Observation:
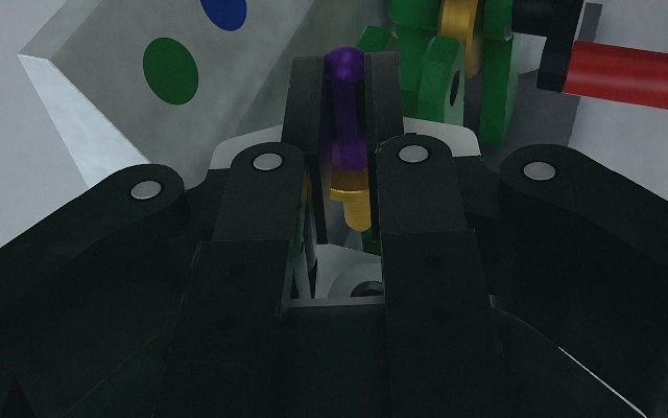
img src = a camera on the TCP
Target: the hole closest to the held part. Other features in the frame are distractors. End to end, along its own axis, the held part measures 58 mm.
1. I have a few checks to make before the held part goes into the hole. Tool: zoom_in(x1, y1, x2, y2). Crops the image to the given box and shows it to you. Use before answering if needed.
zoom_in(280, 150, 490, 360)
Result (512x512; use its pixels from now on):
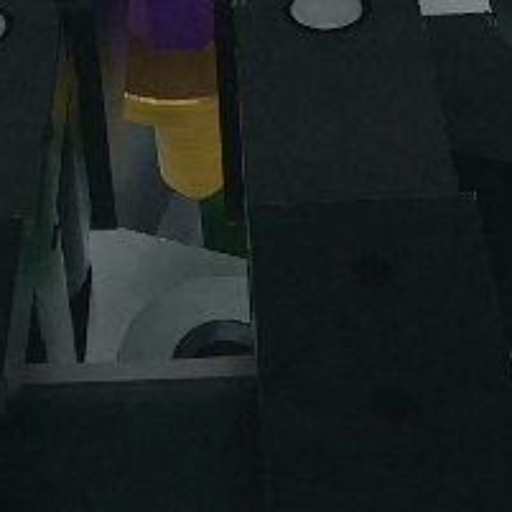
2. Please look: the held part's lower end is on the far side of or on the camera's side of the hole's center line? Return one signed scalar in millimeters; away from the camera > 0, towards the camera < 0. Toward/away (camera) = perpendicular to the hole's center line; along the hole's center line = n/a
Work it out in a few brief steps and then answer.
Bottom at (198, 181), hole at (223, 363)
Gap along the axis ≈ 30.3 mm
Pushed straight in, it lands at (216, 335)
Its miss has a component of 28.9 px away from the camera
Scale that way ≈ 7.1 px/mm
Offset = 28.9 / 7.1 = 4.1 mm
Final answer: 4.1
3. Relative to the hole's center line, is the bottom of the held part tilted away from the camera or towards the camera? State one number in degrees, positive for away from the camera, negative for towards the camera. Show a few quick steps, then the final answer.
Bottom at (198, 181)
20 mm back along its center line: (186, 59)
If it were straight, that would be at (184, 57)
The difference has a component of 2.6 px towards the camera
At about 7.54 px/mm, that's 2.6 / 7.54 = 0.3 mm
Its top leans asin(0.3 / 20) = 1° that way, so its bottom points away from the camera
Final answer: 1
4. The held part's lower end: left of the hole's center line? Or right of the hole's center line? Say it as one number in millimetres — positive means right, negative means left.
-0.5
